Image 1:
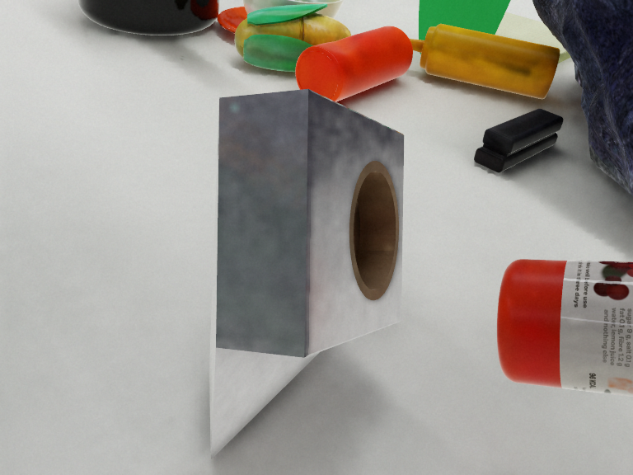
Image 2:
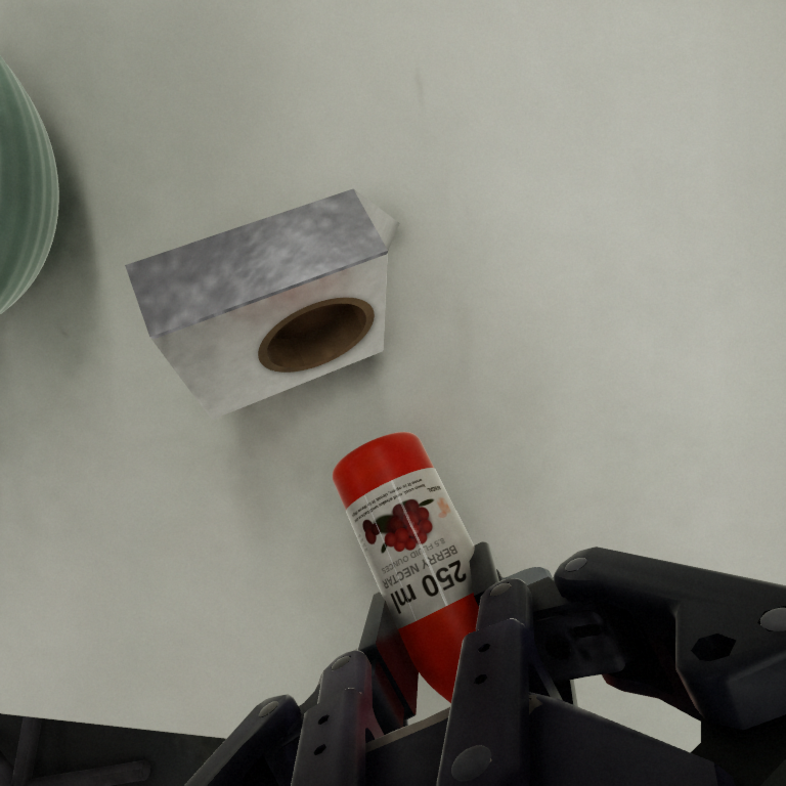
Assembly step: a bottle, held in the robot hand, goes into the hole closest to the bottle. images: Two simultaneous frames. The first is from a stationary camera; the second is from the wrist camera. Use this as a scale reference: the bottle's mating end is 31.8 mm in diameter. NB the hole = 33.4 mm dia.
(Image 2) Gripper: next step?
Move the bottle 23.0 mm nearer to the camera. Then guide it straight in.
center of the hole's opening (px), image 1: [376, 230]
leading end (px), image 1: [505, 319]
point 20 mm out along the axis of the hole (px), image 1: [446, 231]
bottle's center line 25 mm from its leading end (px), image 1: [611, 327]
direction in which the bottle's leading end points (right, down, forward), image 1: [-0.90, -0.02, 0.44]
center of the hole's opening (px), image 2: [317, 337]
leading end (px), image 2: [372, 451]
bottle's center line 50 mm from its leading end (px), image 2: [440, 595]
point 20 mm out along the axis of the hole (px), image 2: [343, 390]
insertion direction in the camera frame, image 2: [-0.43, -0.84, 0.34]
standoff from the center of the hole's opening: 35.0 mm
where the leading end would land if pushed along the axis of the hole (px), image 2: [331, 365]
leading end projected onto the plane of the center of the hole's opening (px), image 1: [379, 310]
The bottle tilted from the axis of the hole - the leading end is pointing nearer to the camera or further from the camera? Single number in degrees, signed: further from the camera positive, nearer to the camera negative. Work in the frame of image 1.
+0.1
